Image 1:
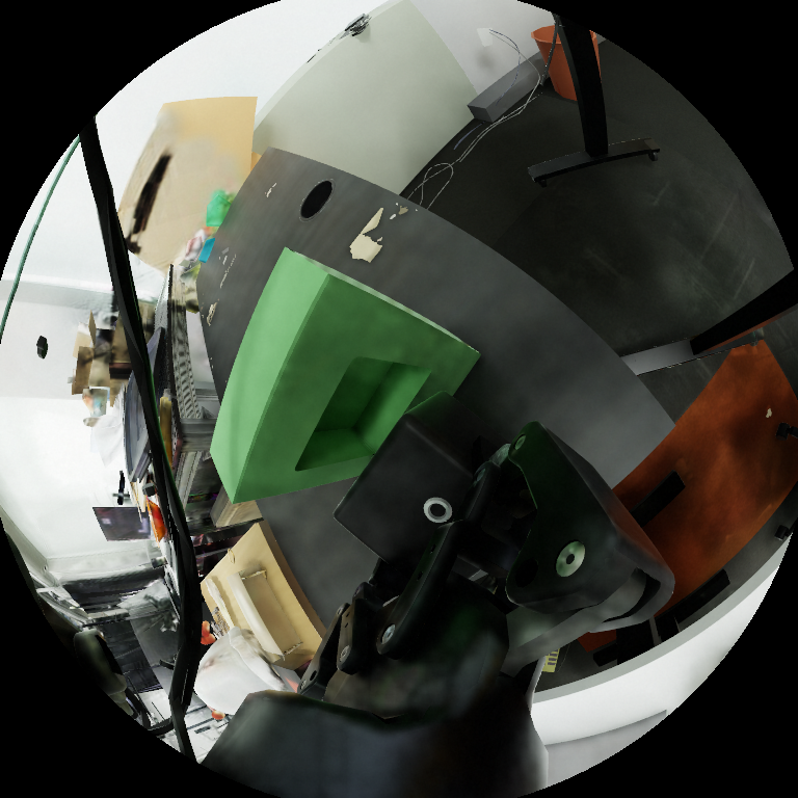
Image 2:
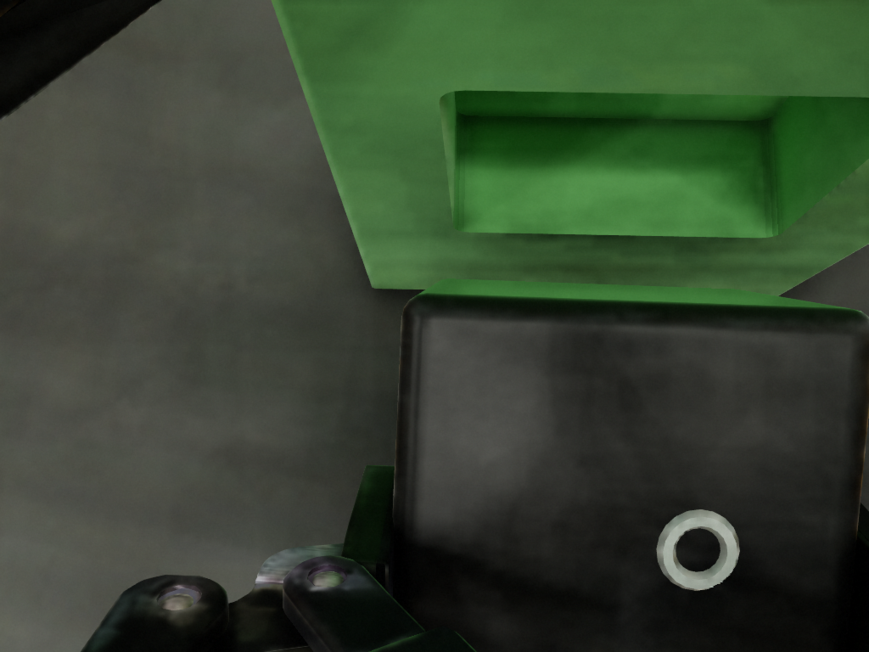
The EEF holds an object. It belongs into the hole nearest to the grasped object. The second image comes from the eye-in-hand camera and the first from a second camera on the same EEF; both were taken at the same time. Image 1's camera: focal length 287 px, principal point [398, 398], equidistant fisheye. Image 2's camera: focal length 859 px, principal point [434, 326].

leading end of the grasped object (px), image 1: [390, 447]
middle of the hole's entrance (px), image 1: [367, 417]
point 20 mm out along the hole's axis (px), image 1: [389, 440]
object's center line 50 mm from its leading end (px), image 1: [458, 501]
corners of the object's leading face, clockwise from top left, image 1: [405, 407], [441, 389], [382, 469], [330, 514]
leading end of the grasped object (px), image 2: [610, 290]
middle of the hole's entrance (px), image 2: [642, 179]
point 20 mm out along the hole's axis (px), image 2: [645, 281]
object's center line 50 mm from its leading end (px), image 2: [596, 541]
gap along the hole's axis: 20.8 mm
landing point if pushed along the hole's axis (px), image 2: [608, 188]
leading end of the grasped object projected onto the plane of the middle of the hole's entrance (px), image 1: [368, 424]

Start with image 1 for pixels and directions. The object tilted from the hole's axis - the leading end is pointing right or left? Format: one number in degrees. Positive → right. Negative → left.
-7

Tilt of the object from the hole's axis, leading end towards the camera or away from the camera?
towards

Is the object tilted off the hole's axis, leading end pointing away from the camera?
no

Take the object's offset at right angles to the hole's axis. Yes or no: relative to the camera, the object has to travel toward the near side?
Yes

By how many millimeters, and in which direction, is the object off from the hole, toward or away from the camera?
7.1 mm away from the camera
